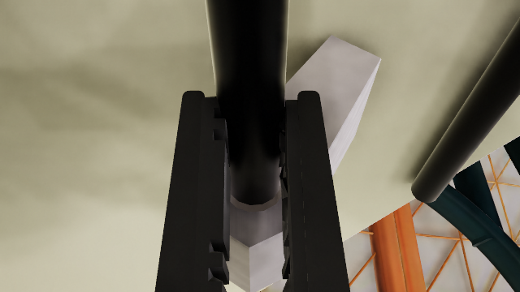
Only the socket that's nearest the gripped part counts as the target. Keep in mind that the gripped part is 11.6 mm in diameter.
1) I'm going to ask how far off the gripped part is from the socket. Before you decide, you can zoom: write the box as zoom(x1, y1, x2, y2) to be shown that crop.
zoom(140, 50, 380, 290)
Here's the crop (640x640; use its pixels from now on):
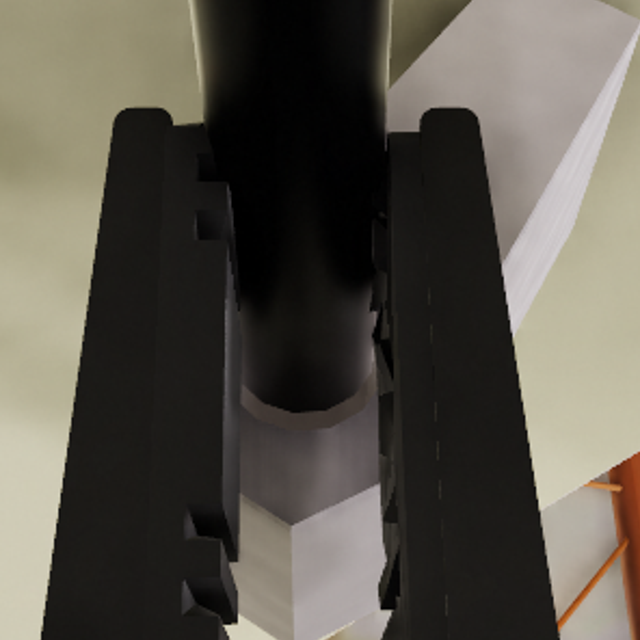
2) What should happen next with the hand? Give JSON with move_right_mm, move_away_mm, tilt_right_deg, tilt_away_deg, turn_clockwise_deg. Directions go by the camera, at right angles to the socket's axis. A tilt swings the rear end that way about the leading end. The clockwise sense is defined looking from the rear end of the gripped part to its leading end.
{"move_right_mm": 0.0, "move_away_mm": 0.1, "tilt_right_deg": 1, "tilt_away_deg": -6, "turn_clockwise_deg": 0}
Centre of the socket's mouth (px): (303, 354)
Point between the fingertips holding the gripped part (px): (297, 179)
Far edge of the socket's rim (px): (303, 282)
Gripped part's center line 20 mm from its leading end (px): (298, 193)
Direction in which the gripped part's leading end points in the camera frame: [0.01, 0.60, 0.80]
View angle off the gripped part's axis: 32°
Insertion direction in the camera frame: [-0.01, 0.52, 0.86]
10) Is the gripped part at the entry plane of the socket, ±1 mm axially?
Yes
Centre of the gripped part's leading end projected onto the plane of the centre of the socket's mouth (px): (303, 355)
